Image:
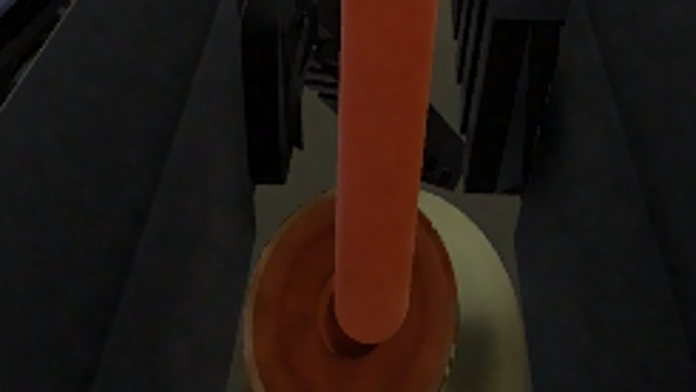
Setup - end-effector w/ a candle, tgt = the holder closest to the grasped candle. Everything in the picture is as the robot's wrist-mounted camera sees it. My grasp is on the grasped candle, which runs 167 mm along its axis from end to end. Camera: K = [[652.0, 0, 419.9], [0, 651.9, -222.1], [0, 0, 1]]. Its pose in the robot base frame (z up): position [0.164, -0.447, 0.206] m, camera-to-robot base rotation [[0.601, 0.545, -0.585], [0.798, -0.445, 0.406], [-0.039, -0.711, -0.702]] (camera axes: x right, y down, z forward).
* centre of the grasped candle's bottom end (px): [371, 302]
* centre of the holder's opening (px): [350, 306]
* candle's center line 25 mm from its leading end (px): [377, 200]
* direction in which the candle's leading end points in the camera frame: [-0.07, 0.91, 0.41]
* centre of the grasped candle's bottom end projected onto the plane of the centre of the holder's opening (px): [374, 307]
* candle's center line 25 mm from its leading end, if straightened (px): [353, 274]
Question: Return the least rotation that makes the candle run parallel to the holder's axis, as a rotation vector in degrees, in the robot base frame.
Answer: [17, 13, 0]
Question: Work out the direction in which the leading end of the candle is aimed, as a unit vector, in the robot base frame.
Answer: [0.21, -0.29, -0.93]
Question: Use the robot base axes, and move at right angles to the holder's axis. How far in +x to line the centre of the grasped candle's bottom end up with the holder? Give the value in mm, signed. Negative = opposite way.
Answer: -2
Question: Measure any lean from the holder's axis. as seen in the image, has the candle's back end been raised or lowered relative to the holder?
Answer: it's been raised.
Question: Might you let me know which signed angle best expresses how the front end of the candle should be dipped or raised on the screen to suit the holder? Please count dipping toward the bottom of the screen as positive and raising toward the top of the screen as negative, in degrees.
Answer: -20°
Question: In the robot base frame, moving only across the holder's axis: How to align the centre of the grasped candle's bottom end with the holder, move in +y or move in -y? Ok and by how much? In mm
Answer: 3 mm -y
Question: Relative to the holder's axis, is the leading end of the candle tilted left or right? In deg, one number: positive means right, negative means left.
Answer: -6
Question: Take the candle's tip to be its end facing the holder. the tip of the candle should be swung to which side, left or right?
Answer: right
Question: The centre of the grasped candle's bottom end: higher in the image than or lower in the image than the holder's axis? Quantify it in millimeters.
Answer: 0 mm
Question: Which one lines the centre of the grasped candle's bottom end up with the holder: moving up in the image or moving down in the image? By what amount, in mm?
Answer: 0 mm
